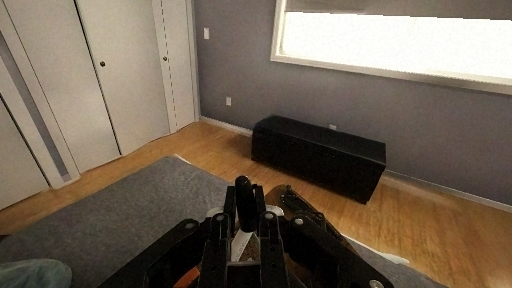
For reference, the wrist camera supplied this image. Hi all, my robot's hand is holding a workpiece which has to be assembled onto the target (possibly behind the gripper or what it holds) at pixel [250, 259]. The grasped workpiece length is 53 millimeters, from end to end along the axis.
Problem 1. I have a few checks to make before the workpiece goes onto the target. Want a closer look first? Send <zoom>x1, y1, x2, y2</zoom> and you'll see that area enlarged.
<zoom>180, 188, 280, 288</zoom>
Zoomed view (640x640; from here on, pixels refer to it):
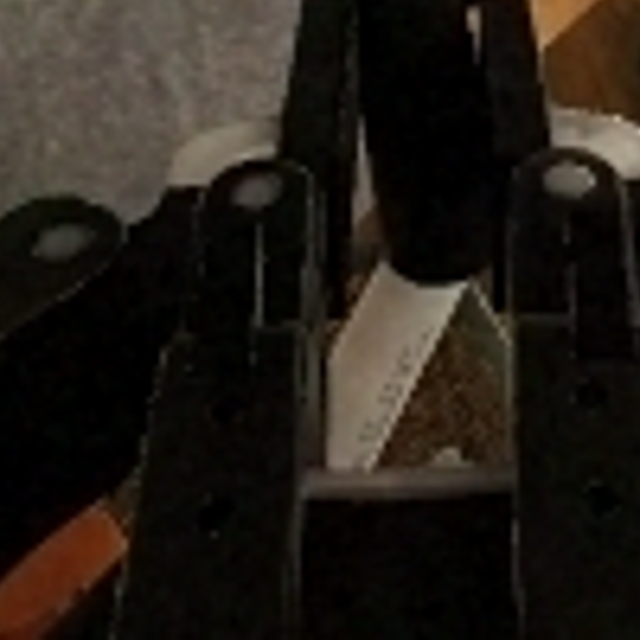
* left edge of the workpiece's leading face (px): (381, 241)
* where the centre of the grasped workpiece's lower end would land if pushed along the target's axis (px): (441, 407)
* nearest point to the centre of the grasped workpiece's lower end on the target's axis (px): (452, 283)

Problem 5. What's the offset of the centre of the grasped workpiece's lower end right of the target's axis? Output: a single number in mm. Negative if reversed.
-1.2
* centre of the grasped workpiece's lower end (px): (444, 236)

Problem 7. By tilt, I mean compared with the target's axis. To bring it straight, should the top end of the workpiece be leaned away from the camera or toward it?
Lean it 5 degrees toward the camera.

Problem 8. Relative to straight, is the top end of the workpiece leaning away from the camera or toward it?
It leans 5 degrees away from the camera.
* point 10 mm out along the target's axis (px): (449, 416)
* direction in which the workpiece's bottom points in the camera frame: [0.11, 0.91, 0.40]
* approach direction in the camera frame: [-0.03, 0.88, 0.47]

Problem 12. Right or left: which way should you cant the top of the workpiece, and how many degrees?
Right, 8 degrees

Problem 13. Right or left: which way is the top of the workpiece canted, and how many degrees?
Left, 8 degrees
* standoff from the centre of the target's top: 40.1 mm

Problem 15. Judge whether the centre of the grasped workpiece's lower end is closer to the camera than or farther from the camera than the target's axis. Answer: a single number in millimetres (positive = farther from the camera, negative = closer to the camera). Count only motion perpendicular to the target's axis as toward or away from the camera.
7.9

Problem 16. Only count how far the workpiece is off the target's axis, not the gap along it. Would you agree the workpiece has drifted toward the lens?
No
